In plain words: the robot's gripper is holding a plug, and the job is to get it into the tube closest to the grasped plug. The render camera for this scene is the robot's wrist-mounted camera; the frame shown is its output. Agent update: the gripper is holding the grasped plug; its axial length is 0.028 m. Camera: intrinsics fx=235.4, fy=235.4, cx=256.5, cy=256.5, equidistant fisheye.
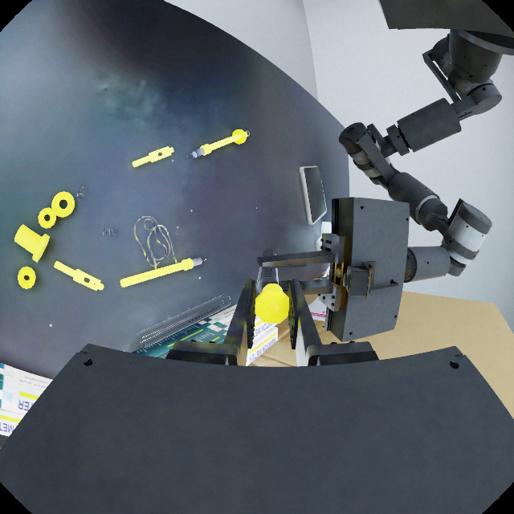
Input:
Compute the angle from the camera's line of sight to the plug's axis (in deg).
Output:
20 degrees
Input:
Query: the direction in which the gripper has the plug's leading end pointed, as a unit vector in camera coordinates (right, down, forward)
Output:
[0.06, -0.20, 0.98]
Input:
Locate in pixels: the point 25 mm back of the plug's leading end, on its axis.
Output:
[272, 306]
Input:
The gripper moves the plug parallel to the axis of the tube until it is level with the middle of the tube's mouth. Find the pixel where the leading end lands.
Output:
[272, 287]
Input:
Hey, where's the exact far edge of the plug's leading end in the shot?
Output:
[272, 302]
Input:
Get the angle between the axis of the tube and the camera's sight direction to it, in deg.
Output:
18 degrees
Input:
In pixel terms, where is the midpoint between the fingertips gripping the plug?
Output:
[272, 295]
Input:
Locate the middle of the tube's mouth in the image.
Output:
[267, 287]
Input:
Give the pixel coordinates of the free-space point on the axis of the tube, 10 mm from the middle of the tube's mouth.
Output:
[267, 291]
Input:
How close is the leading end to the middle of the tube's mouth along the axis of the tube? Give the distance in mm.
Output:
Can't tell exactly from this far: probably 11 to 31 mm. A closer look would settle it.
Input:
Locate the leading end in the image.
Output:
[272, 293]
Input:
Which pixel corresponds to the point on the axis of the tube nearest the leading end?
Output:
[267, 293]
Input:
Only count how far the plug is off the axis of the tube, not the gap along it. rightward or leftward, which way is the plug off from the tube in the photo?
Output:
rightward
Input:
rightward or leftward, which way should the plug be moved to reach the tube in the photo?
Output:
leftward
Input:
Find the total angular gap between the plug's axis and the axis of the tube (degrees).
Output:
1 degree
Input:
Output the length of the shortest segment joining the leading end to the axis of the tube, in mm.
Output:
4.1 mm
